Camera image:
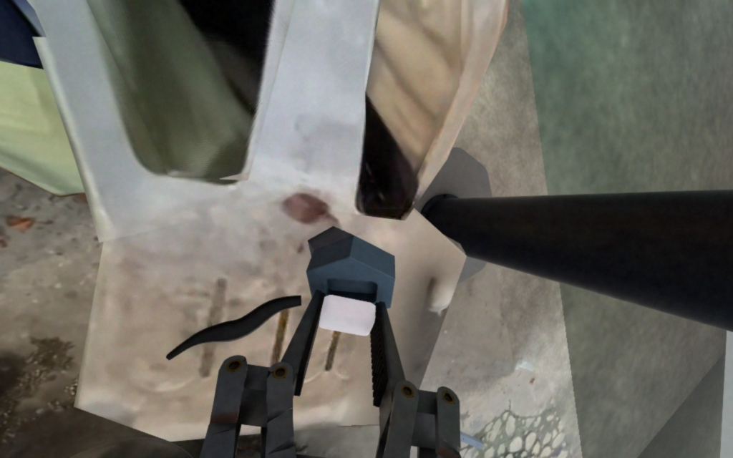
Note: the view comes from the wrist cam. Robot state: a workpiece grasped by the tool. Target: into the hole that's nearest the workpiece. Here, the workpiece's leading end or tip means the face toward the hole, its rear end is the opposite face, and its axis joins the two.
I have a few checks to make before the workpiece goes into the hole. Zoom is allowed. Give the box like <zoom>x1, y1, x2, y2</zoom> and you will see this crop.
<zoom>310, 260, 410, 360</zoom>
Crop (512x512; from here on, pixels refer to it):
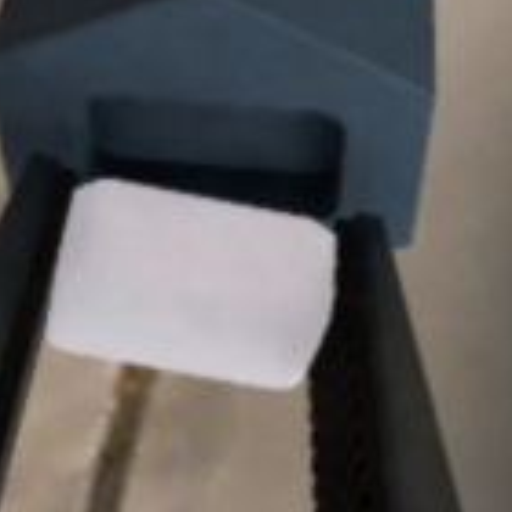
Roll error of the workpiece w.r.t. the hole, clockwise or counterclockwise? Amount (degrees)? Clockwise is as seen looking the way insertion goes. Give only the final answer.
12° clockwise
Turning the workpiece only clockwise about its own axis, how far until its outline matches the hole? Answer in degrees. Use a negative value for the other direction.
-12
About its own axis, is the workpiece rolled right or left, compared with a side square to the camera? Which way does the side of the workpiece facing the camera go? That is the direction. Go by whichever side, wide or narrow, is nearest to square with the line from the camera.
right
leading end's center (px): (198, 235)
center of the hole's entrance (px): (208, 160)
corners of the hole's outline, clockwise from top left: (65, 91), (348, 113), (338, 224), (82, 202)
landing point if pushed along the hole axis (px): (208, 171)
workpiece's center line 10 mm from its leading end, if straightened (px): (188, 296)
